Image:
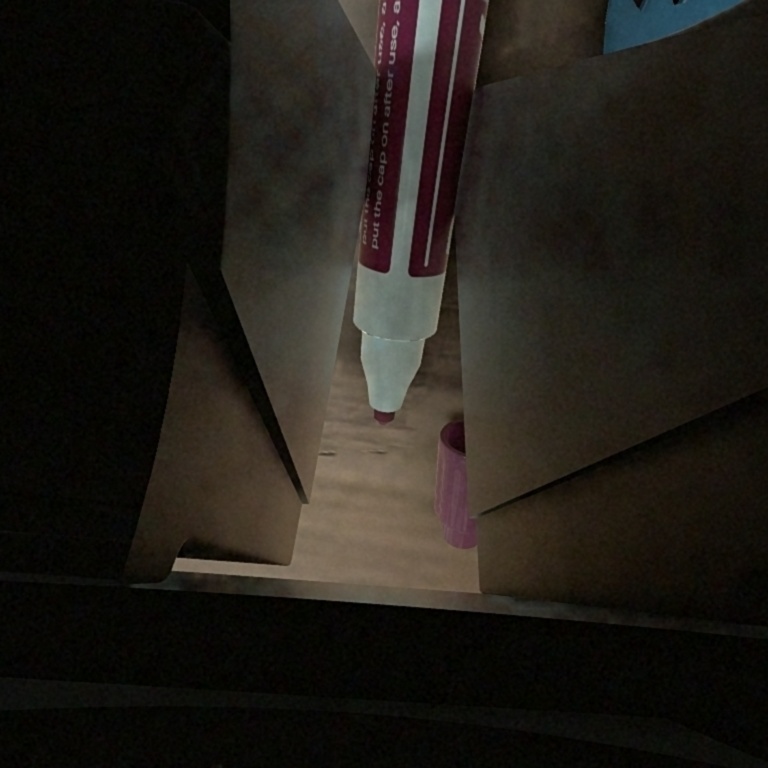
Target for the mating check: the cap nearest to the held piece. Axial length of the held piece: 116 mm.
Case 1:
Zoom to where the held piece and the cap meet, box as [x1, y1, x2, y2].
[200, 220, 570, 590]
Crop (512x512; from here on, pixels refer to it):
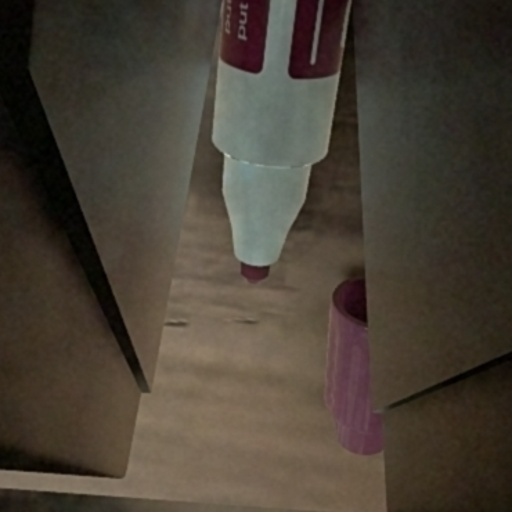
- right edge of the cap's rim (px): [424, 305]
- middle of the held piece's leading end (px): [253, 279]
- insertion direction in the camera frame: [-0.03, 0.88, 0.48]
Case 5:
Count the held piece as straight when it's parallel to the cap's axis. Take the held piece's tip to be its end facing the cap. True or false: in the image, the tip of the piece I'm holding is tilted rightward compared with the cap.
False
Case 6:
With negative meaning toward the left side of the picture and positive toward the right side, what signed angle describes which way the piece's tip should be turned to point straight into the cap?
+3.9°
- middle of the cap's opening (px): [381, 301]
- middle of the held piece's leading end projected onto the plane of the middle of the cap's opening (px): [252, 297]
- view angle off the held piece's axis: 57.3°
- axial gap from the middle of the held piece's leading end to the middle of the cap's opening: 3.5 mm
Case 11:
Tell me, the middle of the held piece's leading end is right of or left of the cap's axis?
left
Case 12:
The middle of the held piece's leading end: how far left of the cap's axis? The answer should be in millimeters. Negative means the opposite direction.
21.5
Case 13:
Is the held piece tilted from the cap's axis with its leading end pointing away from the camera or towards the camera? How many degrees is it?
0.6° towards
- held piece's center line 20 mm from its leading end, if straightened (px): [257, 169]
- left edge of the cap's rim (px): [338, 297]
